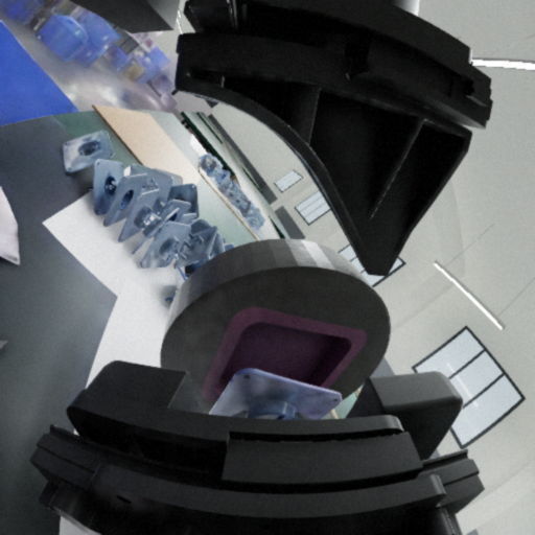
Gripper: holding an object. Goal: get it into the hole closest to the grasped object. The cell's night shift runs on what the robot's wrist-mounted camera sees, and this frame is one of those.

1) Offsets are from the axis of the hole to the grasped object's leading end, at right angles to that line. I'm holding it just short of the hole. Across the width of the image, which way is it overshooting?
To the left.
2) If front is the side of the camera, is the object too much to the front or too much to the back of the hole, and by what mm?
Too much to the back, 17.7 mm.
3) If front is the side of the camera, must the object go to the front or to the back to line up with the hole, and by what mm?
To the front, 17.7 mm.
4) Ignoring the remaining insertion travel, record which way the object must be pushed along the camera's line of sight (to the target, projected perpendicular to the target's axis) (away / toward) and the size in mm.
Toward, 17.7 mm
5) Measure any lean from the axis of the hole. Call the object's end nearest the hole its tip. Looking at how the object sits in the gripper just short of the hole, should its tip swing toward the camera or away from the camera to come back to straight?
Its tip should swing 2.5° toward the camera.
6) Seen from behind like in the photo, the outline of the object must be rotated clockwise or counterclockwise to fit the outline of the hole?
counterclockwise
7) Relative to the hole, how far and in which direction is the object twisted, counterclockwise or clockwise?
It's twisted 2.3° clockwise.
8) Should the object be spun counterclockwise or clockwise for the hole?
Counterclockwise
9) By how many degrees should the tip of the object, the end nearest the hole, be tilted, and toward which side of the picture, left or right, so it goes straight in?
9.9° to the left
